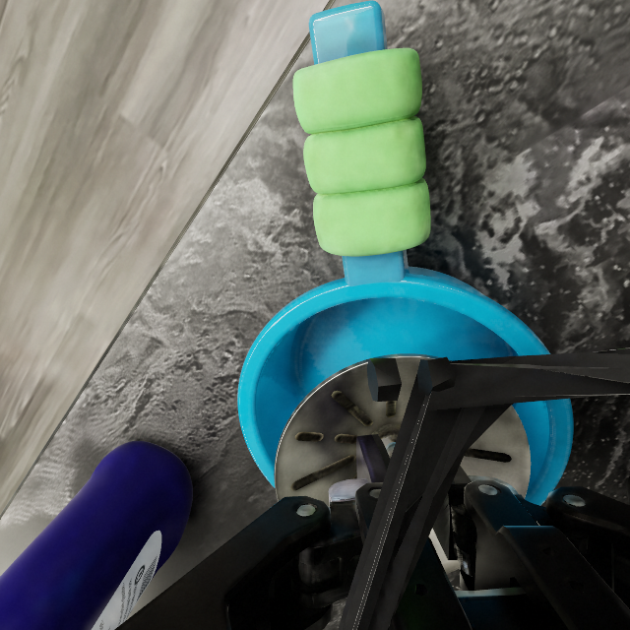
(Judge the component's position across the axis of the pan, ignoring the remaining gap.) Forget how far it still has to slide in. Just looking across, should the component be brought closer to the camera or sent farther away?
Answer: closer
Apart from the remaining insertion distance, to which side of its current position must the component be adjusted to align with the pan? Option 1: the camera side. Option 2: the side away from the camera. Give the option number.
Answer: 1
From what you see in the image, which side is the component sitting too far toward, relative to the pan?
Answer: The right
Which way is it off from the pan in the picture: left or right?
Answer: Right
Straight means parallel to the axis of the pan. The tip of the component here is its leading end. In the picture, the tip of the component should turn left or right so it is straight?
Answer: right
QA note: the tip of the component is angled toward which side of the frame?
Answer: Left
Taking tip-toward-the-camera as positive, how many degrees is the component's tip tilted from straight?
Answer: -11 degrees
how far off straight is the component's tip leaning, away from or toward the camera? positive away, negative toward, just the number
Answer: +11°
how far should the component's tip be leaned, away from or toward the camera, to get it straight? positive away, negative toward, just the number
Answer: -11°
